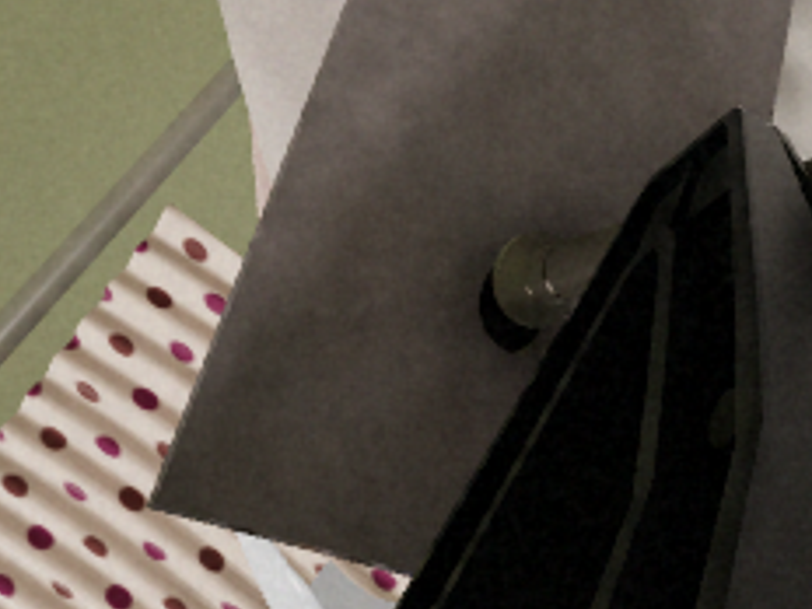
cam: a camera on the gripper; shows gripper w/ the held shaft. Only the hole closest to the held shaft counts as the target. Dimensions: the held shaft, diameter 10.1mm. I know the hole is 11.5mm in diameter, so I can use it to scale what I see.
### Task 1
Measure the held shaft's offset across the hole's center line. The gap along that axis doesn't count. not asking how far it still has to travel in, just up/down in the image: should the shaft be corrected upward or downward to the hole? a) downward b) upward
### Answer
a

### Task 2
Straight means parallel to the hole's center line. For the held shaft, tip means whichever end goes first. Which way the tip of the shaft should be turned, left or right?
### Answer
It should be turned to the right.

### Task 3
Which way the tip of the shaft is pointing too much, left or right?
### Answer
It points too much to the left.

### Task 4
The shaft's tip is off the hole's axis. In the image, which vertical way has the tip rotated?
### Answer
Down

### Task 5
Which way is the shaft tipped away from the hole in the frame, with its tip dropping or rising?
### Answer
dropping

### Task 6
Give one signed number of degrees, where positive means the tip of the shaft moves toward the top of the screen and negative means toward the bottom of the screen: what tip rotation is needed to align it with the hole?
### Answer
2.2
